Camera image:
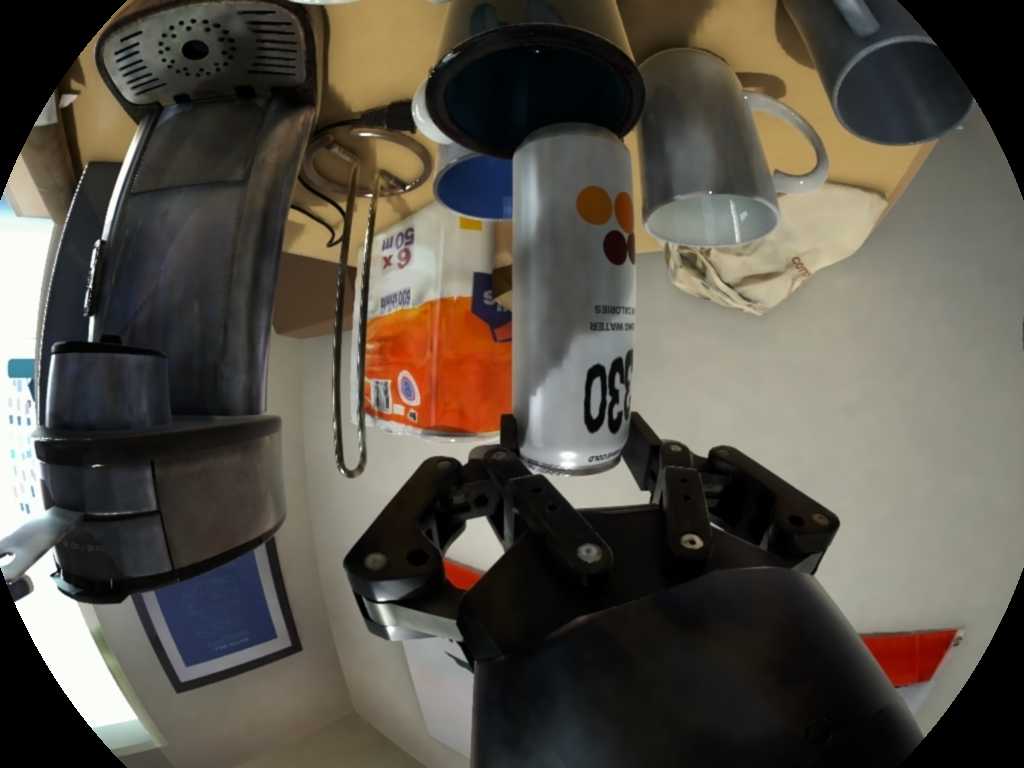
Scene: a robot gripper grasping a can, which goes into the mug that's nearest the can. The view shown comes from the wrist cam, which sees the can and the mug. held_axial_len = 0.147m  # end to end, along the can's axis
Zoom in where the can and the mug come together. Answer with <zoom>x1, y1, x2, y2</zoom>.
<zoom>190, 0, 800, 610</zoom>
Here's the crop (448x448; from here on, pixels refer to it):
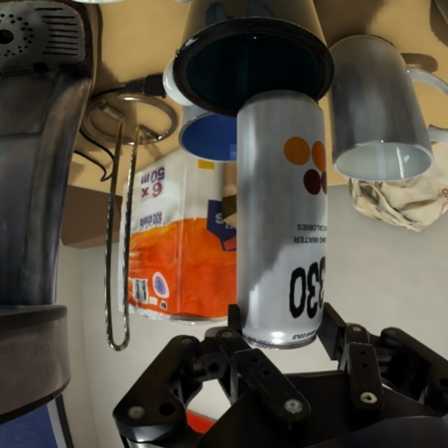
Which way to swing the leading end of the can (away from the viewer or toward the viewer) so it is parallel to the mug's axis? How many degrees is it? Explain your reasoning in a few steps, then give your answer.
Leading end at [280, 106]
50 mm back along its center line: [283, 179]
If it were straight, that would be at [283, 176]
The difference has a component of 4.4 px away from the viewer
At about 0.59 px/mm, that's 4.4 / 0.59 = 7.5 mm
Its rear end leans asin(7.5 / 50) = 9° that way, so its leading end points toward the viewer
=> away, 9°
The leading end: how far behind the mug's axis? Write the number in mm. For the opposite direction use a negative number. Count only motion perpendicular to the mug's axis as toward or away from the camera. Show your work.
Leading end at [280, 106], mug at [253, 79]
Gap along the axis ≈ 17.7 mm
Pushed straight in, it lands at [278, 86]
Its miss has a component of 7.1 px away from the viewer
Scale that way ≈ 0.92 px/mm
Offset = 7.1 / 0.92 = 7.7 mm
=> 7.7
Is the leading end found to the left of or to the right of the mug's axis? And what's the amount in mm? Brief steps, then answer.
Leading end at [280, 106], mug at [253, 79]
Gap along the axis ≈ 17.7 mm
Pushed straight in, it lands at [278, 86]
Its miss has a component of 25.3 px to the right
Scale that way ≈ 1.55 px/mm
Offset = 25.3 / 1.55 = 16.3 mm
=> right, 16.3 mm
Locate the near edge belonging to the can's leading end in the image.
[281, 88]
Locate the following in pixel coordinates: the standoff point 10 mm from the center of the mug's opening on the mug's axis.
[253, 90]
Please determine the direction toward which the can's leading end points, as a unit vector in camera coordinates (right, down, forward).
[-0.01, -0.99, -0.16]
